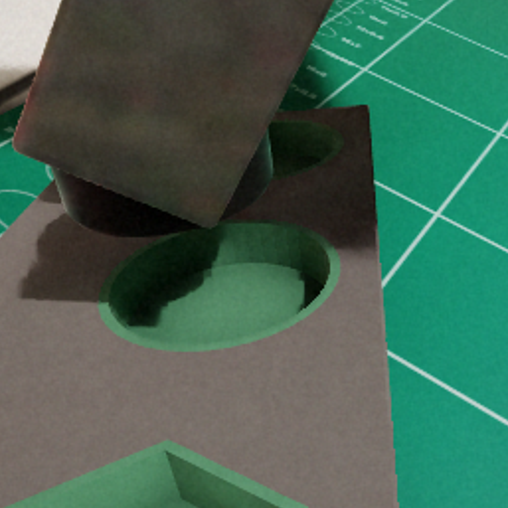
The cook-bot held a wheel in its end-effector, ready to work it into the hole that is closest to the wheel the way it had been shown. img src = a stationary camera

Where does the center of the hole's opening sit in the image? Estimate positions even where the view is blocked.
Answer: (219, 275)
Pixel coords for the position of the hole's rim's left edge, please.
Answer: (108, 299)
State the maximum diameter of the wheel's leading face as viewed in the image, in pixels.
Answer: 210 px
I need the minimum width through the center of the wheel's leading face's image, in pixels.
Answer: 79 px
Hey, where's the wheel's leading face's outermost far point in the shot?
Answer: (166, 157)
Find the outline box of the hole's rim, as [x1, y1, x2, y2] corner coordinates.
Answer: [109, 222, 329, 344]
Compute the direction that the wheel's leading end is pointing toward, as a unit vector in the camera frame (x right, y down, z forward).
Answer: [0.10, 0.82, 0.57]
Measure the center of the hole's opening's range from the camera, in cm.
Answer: 8.2 cm
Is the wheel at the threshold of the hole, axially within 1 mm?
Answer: No
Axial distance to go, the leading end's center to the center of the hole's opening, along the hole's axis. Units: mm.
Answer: 12.4 mm
